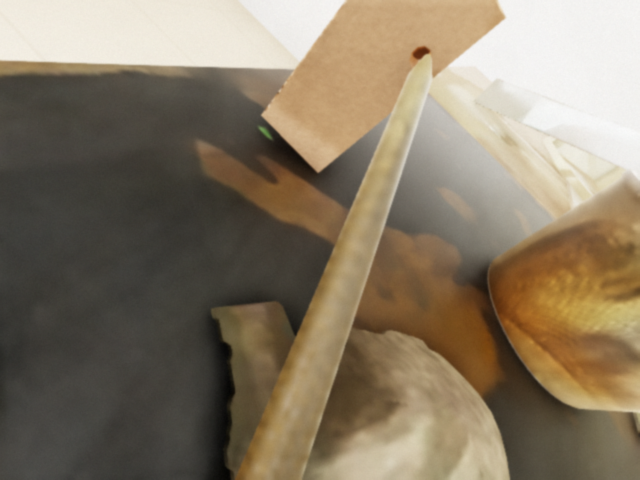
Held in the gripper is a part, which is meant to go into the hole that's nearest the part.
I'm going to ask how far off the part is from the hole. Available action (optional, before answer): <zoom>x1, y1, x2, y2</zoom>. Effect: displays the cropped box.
<zoom>350, 0, 500, 150</zoom>
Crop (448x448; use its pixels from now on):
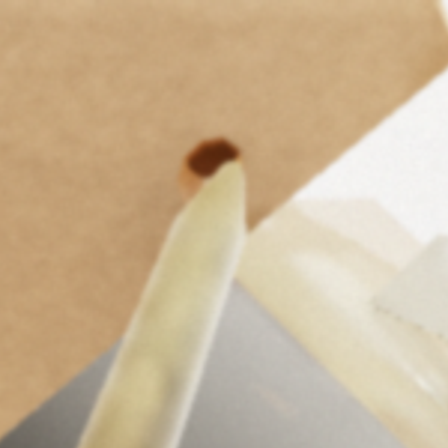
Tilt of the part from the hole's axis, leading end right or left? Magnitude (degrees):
5.2° right
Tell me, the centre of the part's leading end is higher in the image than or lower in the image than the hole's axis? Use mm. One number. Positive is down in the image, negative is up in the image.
-6.1
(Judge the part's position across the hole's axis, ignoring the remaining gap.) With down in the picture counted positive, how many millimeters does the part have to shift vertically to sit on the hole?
6.1 mm
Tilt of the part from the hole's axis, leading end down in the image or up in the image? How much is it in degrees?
11.6° up
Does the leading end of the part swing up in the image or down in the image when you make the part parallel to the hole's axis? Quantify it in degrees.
11.6° down
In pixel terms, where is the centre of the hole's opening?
(210, 176)
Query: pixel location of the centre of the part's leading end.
(230, 173)
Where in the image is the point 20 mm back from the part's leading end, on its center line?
(187, 293)
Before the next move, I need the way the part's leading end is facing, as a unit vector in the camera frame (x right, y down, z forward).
[0.37, -0.80, 0.48]
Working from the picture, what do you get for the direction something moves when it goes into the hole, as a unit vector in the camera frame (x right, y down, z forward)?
[0.29, -0.69, 0.66]
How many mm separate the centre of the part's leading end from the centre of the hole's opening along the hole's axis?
Can't tell exactly when looking along the axis: roughly 25 to 38 mm. A side view would help.
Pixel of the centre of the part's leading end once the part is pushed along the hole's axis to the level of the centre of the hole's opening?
(234, 112)
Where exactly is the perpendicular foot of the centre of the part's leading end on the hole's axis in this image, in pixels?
(200, 250)
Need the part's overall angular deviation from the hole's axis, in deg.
12.7
